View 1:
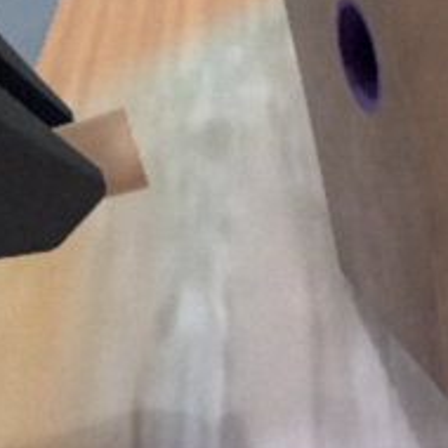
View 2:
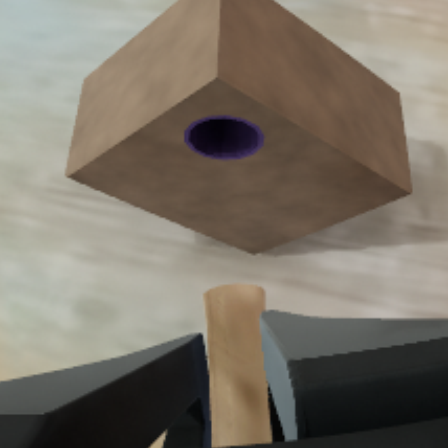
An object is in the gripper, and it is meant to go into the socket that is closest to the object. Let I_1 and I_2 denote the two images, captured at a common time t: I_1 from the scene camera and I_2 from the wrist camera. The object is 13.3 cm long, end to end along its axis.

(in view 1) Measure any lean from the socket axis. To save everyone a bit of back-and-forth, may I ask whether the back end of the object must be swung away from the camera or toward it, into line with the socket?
Away
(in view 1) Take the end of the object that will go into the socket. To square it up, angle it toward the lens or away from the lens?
Toward the lens
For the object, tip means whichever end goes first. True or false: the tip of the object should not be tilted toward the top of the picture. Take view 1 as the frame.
True
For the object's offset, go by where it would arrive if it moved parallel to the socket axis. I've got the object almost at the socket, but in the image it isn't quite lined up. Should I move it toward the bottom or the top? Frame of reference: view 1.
top
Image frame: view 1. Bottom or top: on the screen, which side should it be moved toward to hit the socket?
top
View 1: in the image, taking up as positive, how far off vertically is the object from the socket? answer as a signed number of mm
-5.2 mm
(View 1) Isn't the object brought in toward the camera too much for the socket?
No
